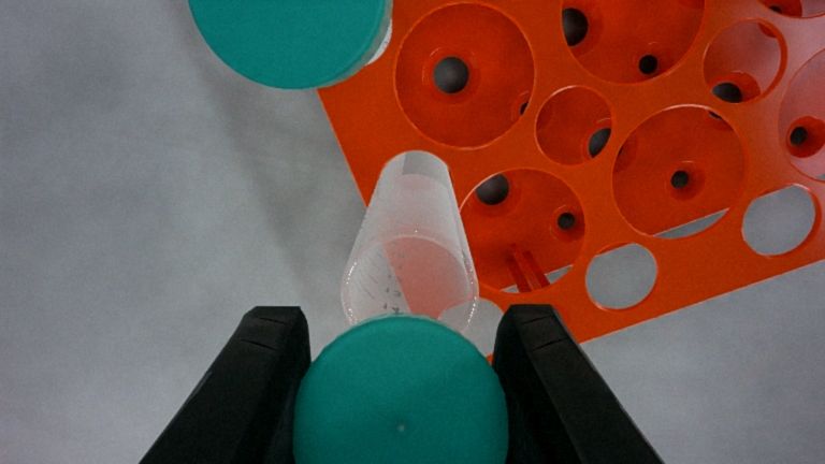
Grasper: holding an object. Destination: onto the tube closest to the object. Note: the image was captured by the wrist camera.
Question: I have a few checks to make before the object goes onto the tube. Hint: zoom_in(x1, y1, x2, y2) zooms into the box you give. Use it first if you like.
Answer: zoom_in(220, 24, 660, 464)
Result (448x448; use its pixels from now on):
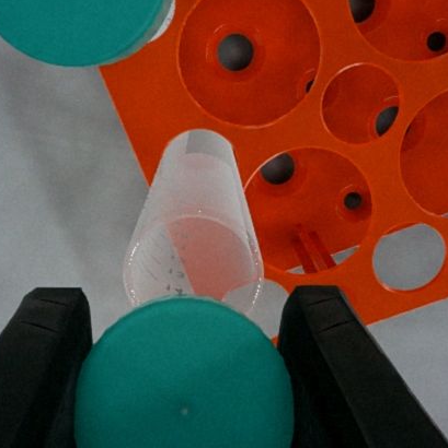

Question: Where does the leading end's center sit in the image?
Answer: (184, 391)

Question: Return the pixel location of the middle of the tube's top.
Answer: (193, 276)

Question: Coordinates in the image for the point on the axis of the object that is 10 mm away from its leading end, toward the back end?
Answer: (183, 410)

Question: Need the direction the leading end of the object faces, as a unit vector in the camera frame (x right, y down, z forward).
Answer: [-0.01, 0.12, 0.99]

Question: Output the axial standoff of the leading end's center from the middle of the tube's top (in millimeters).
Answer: 7.6 mm

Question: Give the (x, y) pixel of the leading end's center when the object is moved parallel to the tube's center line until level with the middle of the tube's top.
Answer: (186, 356)

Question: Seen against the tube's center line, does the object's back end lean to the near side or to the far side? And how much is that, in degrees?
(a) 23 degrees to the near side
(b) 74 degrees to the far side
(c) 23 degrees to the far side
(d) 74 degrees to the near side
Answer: a

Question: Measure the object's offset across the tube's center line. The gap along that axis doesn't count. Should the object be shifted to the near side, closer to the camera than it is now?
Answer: Yes

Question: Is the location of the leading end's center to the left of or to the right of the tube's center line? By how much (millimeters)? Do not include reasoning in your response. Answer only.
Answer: Left, 0.4 mm

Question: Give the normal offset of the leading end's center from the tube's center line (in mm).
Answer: 10.6 mm
